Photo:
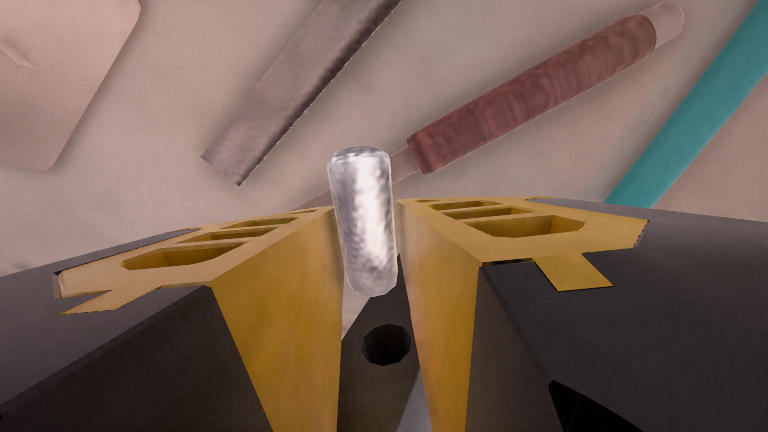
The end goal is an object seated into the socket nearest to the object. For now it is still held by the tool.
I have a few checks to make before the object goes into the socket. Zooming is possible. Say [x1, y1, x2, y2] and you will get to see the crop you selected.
[190, 80, 520, 410]
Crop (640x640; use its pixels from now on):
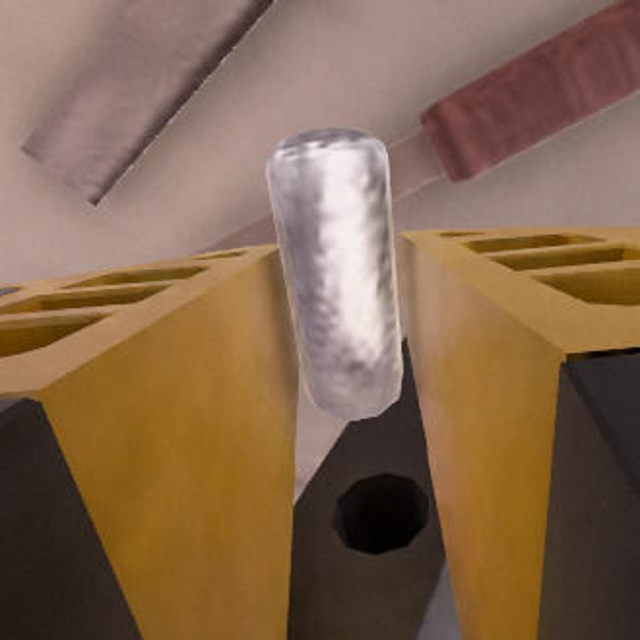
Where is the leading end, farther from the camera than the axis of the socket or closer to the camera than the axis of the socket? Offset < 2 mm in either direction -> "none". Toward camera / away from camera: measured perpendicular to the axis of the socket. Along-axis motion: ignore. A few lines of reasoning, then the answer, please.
Leading end at (356, 394), socket at (380, 511)
Gap along the axis ≈ 18.0 mm
Pushed straight in, it lands at (376, 484)
Its miss has a component of 26.7 px farther from the camera
Scale that way ≈ 5.17 px/mm
Offset = 26.7 / 5.17 = 5.2 mm
=> Farther
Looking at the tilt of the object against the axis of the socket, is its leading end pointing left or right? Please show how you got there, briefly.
Leading end at (356, 394)
30 mm back along its center line: (332, 202)
If it were straight, that would be at (312, 198)
The difference has a component of 18.3 px right
At about 8.45 px/mm, that's 18.3 / 8.45 = 2.2 mm
Its back end leans asin(2.2 / 30) = 4° that way, so its leading end points left
=> Left
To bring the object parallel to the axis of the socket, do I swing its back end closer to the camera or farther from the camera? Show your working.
If it were straight, the object would be seen about 52° from end-on
It's seen about 48° from end-on
Its back end leans 52 - 48 = 4° closer to the camera, so its leading end points farther from the camera
=> Farther
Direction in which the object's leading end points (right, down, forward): [0.08, 0.86, 0.51]
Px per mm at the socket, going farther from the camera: 5.4
